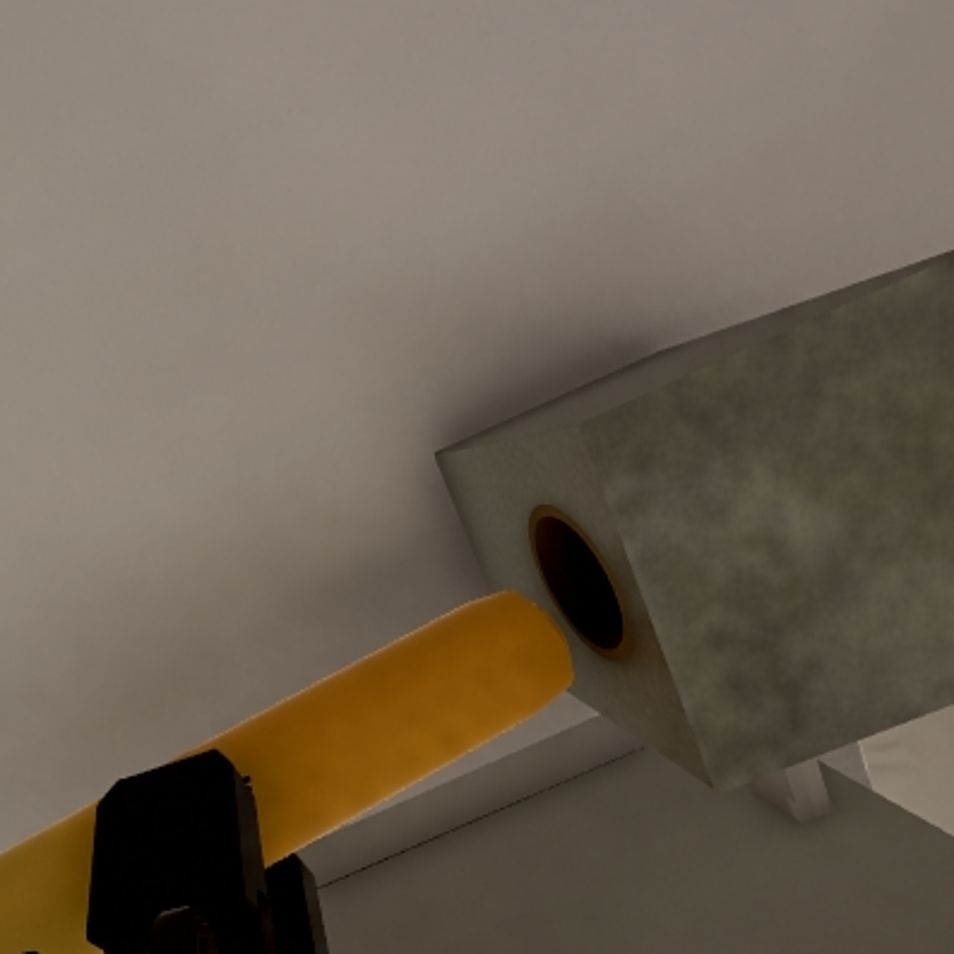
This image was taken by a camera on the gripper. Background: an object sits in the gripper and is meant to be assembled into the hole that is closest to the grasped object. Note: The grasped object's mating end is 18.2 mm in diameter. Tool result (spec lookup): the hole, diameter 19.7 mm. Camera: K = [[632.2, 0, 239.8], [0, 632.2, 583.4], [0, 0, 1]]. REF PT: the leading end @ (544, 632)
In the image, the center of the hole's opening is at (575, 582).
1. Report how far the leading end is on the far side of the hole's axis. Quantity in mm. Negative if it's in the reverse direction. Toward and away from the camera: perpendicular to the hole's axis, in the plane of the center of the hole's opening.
7

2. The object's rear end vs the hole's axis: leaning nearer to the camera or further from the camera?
nearer

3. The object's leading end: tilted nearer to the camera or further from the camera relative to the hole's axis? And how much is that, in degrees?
further, 7°

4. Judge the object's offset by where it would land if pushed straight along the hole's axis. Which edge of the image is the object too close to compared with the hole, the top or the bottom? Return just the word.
bottom

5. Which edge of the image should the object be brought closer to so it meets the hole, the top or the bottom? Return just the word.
top
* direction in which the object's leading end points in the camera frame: [0.88, -0.47, 0.04]
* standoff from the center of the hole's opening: 5 mm
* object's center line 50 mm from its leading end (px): (241, 799)
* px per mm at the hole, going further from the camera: 2.8
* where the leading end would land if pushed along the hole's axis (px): (575, 619)
